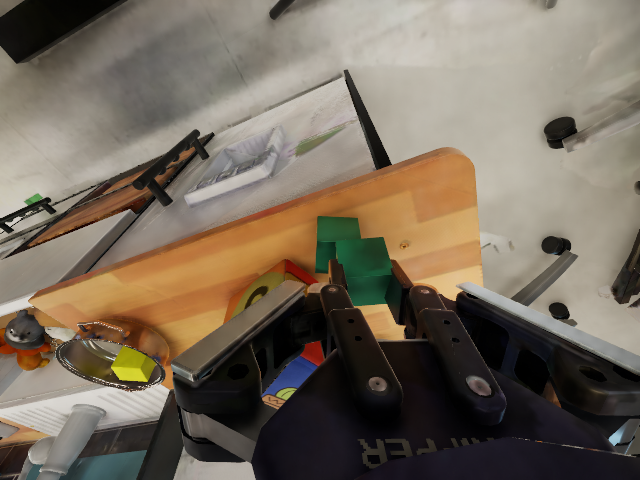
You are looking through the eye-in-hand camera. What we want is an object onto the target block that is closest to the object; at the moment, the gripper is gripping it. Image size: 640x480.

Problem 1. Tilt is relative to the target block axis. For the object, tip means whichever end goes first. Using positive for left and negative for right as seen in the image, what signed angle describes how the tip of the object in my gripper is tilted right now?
2°
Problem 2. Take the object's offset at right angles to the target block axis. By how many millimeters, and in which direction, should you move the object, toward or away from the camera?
5.3 mm away from the camera
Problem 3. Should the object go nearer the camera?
No
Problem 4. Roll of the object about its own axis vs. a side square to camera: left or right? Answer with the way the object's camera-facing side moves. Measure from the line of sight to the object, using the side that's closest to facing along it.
right
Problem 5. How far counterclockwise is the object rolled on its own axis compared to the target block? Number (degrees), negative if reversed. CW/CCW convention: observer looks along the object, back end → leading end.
7
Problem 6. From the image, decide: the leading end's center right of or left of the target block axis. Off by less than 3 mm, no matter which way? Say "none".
right
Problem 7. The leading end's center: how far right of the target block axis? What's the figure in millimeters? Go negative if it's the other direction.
14.2
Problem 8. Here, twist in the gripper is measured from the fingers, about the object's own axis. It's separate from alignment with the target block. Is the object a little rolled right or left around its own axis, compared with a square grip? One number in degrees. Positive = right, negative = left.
-6
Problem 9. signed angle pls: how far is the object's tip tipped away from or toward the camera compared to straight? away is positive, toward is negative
-7°
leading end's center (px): [358, 254]
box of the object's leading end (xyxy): [335, 236, 383, 270]
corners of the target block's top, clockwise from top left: [316, 241], [362, 243], [356, 275], [314, 273]
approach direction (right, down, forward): [0.01, -0.62, 0.78]
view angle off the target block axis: 43°
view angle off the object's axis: 49°
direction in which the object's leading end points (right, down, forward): [-0.04, -0.71, 0.71]
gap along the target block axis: 3.2 mm
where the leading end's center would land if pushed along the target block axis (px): [358, 251]
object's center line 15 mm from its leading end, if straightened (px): [361, 270]
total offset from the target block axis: 15.1 mm
